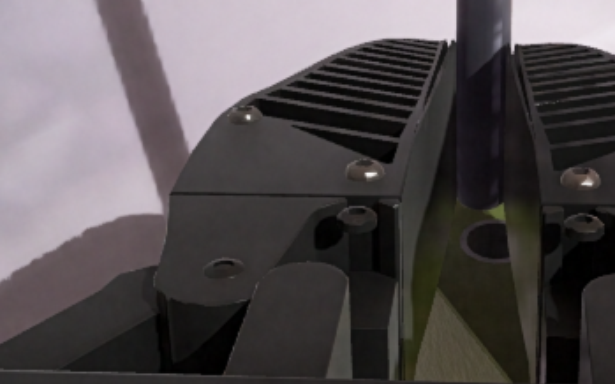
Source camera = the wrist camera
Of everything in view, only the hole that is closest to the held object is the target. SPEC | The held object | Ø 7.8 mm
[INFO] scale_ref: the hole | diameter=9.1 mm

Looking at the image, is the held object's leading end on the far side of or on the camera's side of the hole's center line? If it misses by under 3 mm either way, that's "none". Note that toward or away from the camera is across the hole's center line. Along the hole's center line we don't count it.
far side
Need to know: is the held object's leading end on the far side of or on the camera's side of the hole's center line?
far side
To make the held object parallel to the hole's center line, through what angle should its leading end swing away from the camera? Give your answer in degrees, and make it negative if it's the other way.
0.5
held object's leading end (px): (480, 199)
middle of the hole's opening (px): (496, 240)
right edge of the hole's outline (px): (526, 241)
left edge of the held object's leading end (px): (455, 198)
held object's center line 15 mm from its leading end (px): (482, 115)
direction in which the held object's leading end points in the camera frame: [0.00, 0.89, 0.45]
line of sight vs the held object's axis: 56.1°
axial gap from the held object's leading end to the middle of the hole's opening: 5.0 mm
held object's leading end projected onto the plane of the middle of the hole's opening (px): (480, 225)
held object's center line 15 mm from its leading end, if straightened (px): (481, 116)
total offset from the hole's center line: 4.6 mm
